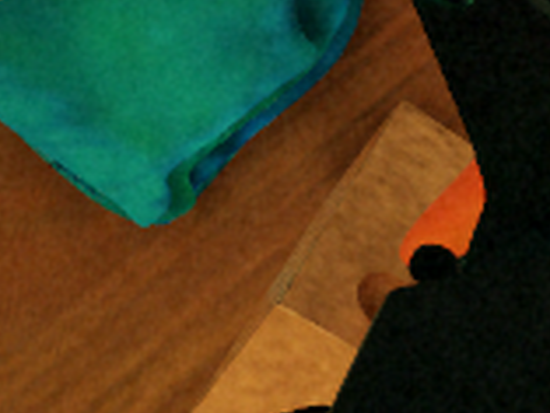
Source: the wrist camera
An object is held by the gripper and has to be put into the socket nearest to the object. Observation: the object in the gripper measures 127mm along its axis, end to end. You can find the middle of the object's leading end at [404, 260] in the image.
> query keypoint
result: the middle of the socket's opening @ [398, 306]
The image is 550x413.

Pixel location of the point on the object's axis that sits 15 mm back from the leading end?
[458, 221]

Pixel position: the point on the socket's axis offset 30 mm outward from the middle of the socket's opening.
[482, 204]

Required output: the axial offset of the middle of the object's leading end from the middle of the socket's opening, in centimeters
0.80

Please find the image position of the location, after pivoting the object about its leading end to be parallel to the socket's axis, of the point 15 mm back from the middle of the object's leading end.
[445, 209]

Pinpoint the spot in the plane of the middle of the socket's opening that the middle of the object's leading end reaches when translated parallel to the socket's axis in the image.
[382, 286]

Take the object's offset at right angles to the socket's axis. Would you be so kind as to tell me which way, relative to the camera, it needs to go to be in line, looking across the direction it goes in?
Toward the camera

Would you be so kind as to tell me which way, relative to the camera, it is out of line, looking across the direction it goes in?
Away from the camera

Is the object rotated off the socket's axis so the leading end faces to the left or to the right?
Left

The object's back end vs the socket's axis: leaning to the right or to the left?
Right

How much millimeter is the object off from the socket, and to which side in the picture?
5.1 mm to the left

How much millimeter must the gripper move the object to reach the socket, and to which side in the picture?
5.1 mm to the right
